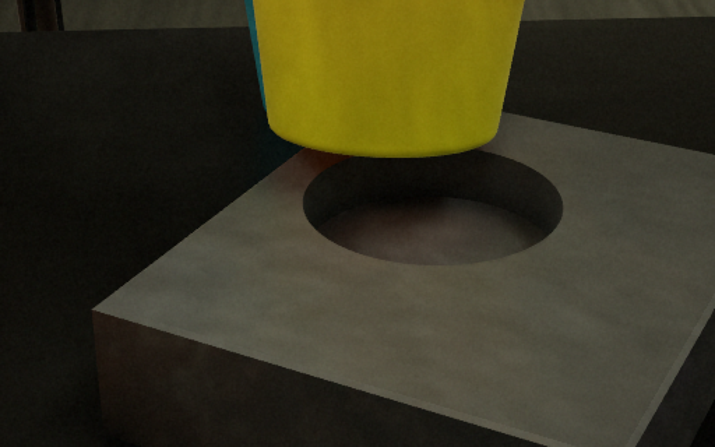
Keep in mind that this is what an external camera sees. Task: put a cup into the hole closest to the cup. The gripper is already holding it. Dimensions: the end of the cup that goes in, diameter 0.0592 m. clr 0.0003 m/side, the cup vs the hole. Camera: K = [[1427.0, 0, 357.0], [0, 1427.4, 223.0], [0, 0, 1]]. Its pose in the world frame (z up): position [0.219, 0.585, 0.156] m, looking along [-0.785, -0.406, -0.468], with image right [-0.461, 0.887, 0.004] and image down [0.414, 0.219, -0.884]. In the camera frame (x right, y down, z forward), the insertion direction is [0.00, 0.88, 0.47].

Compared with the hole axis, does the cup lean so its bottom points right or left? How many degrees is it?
Left, 1°
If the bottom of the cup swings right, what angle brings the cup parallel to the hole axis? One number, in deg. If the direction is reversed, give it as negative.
1
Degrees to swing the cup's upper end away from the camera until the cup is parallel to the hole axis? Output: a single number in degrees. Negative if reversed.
-11
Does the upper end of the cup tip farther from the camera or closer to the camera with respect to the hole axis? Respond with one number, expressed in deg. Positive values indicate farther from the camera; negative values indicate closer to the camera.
11
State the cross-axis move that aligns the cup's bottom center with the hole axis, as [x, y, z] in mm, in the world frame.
[17.5, 21.5, 0.0]
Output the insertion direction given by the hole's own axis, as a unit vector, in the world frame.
[0.00, 0.00, -1.00]
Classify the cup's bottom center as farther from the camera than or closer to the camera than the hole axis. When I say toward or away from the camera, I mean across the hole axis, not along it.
Farther
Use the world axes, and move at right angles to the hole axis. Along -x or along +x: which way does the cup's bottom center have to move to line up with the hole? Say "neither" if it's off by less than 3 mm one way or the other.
+x
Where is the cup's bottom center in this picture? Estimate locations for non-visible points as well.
(382, 130)
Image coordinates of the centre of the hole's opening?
(432, 200)
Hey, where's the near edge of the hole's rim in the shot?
(433, 265)
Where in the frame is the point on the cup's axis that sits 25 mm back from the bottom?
(386, 27)
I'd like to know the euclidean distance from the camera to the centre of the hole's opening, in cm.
32.4 cm
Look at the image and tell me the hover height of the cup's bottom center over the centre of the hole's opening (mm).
5.9 mm
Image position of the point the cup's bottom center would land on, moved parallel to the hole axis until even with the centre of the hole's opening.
(382, 152)
